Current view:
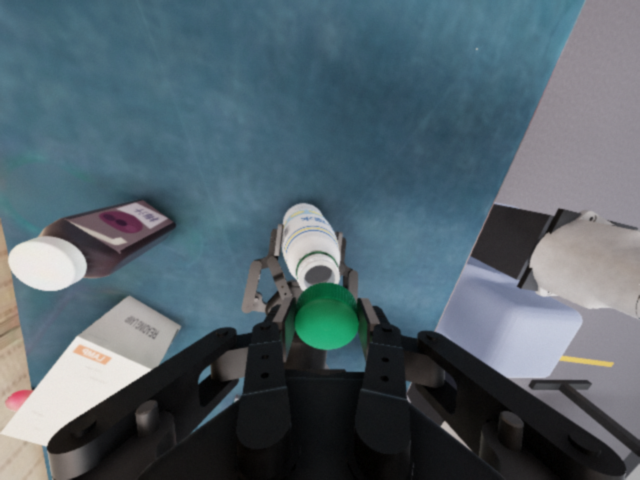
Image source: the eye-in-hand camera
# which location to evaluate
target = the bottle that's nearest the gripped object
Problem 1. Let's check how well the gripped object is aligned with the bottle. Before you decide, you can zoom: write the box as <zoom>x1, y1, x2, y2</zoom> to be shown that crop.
<zoom>260, 230, 380, 350</zoom>
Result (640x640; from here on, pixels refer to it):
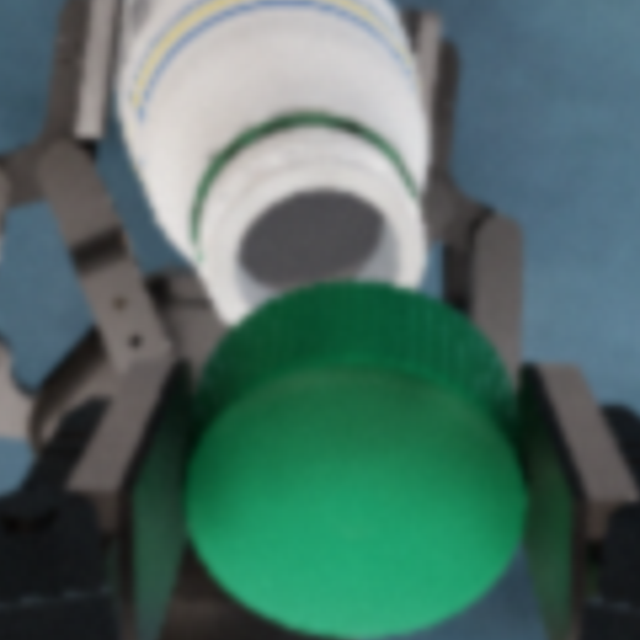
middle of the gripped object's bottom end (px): [354, 418]
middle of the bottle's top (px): [318, 265]
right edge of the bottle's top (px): [424, 234]
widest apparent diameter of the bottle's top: 220 px
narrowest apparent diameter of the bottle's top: 192 px
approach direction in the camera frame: [-0.14, -0.32, 0.94]
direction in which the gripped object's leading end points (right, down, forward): [0.03, -0.35, 0.94]
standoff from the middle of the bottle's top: 34 mm
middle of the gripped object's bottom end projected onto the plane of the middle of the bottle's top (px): [318, 287]
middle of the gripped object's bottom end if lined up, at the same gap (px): [354, 392]
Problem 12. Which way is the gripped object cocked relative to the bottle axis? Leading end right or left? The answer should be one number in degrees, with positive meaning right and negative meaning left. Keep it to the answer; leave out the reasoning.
+10
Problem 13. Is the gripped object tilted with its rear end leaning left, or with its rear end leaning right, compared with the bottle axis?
left
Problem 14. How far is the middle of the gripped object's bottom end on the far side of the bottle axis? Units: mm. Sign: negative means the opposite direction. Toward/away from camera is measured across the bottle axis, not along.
+4
